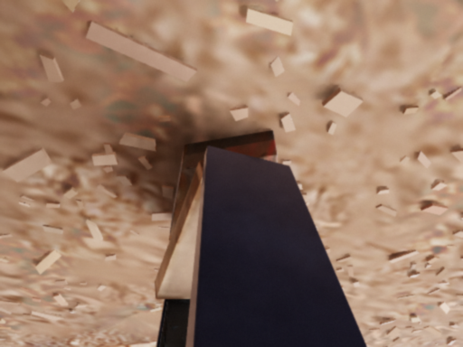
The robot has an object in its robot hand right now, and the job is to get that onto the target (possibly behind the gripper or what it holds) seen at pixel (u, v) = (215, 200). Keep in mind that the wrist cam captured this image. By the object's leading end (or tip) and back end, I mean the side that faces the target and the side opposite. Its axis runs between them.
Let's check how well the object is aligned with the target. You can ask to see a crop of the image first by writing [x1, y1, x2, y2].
[90, 97, 340, 347]
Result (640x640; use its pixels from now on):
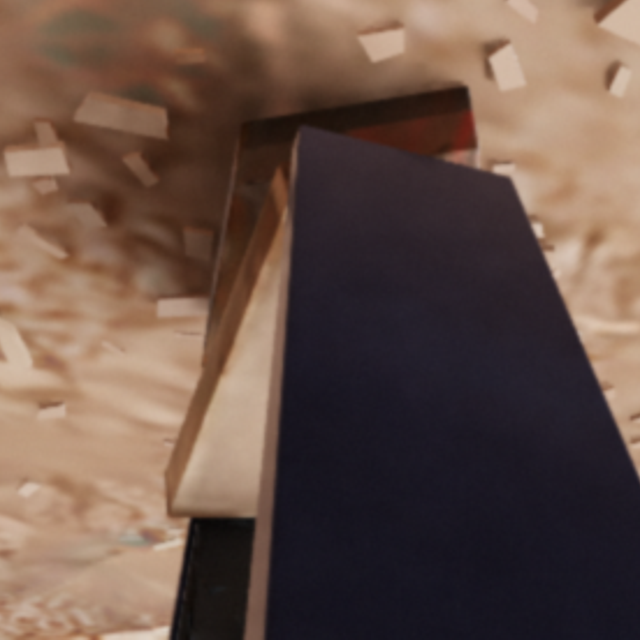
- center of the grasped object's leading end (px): (317, 339)
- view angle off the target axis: 49°
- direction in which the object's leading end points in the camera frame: [-0.22, -0.52, 0.82]
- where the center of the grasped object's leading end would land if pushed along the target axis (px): (318, 262)
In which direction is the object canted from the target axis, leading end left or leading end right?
left
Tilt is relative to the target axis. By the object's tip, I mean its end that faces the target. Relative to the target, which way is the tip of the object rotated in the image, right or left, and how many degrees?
Left, 11 degrees
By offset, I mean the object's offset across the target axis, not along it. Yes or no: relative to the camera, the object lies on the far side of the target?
No
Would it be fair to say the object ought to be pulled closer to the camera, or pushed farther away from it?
pushed
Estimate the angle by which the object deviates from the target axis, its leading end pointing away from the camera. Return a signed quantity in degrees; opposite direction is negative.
13
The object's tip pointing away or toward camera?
away
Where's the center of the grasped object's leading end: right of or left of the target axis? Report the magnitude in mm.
0 mm
